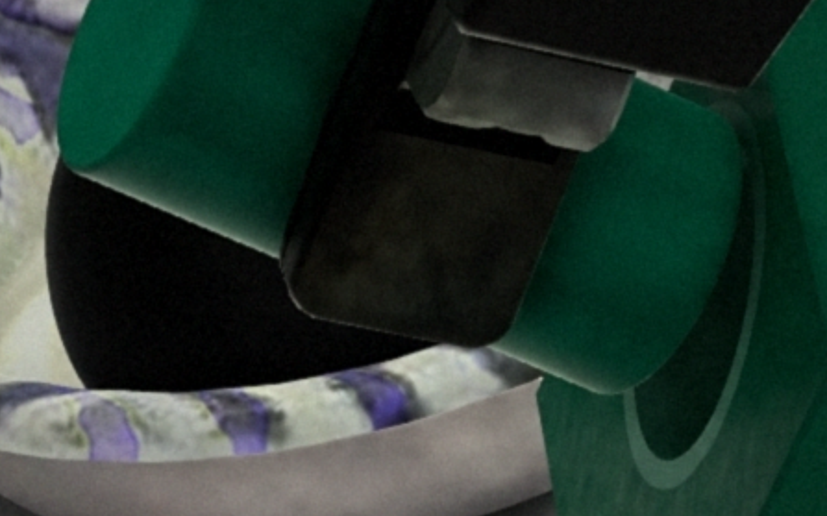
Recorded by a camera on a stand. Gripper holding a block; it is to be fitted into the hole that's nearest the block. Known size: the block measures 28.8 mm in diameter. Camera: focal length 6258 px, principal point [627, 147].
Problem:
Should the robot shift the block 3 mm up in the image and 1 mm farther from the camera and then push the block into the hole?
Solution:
No. That move goes the wrong way. Swing the block's tail end 12.1° down in the image and 6.7° farther from the camera, pivoting on its leading end. Move the block 3 mm down in the image and 1 mm farther from the camera. Then push it straight in.
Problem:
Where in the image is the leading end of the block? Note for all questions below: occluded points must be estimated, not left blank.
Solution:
[661, 254]
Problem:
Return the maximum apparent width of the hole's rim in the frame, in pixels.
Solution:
336 px
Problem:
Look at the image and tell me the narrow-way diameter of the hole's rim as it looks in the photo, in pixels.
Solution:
108 px
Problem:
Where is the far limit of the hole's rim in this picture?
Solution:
[641, 284]
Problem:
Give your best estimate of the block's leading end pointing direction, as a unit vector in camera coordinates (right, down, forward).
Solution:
[0.84, 0.37, 0.40]
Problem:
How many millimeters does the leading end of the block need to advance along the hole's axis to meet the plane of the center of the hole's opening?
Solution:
4 mm
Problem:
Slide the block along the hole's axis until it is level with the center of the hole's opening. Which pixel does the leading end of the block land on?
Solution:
[703, 262]
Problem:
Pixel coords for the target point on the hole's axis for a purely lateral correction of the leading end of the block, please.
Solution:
[650, 286]
